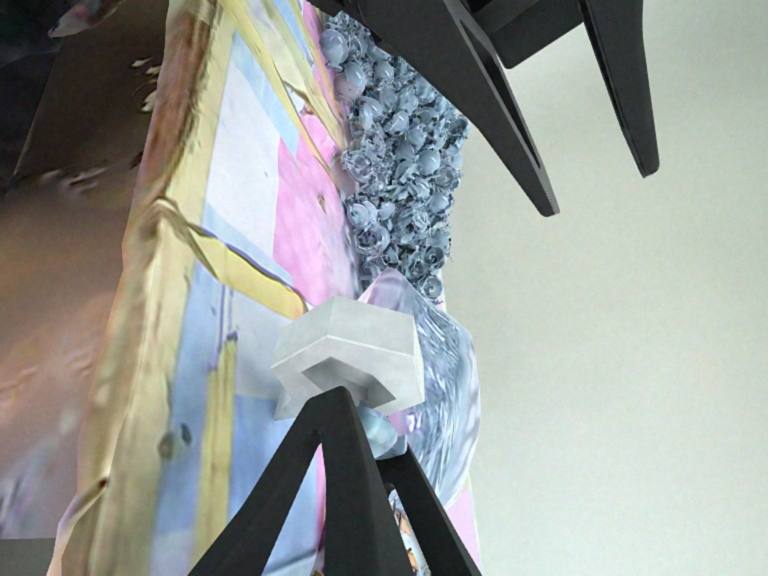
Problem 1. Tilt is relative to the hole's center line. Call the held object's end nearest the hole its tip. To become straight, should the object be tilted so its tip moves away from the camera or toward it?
It should be tilted so its tip moves toward the camera.
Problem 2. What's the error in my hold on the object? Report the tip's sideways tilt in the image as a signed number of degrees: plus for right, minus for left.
2°
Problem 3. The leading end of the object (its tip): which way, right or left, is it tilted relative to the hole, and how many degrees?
Right, 2°
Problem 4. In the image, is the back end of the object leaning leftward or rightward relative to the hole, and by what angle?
Leftward, 2°
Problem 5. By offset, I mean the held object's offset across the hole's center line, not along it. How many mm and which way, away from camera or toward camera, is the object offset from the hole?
2.4 mm toward the camera.
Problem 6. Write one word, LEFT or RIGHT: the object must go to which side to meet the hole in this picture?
LEFT
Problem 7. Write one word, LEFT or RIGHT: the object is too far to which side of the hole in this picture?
RIGHT
